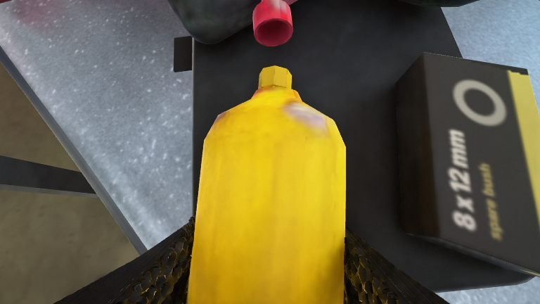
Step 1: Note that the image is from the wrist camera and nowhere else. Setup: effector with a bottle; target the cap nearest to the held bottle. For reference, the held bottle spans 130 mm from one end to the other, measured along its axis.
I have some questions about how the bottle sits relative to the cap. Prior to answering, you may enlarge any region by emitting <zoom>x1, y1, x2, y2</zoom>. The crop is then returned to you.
<zoom>140, 0, 340, 200</zoom>
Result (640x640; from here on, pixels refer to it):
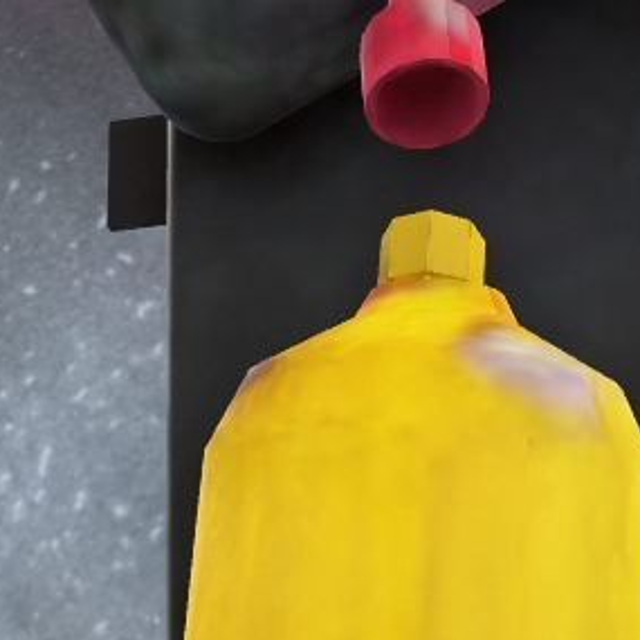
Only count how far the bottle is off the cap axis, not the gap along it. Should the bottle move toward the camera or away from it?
away
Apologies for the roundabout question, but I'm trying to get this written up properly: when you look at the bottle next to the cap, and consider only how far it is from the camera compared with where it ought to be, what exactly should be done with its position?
Move it farther from the camera
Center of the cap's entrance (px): (426, 106)
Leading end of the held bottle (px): (433, 241)
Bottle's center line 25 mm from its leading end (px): (422, 402)
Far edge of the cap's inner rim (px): (429, 143)
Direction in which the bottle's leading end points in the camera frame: [0.07, -0.98, 0.19]
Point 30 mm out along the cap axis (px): (439, 280)
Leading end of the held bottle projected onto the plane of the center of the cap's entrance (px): (422, 97)
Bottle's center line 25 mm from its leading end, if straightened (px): (445, 402)
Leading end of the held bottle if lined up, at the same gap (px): (437, 247)
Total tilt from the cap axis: 7 degrees
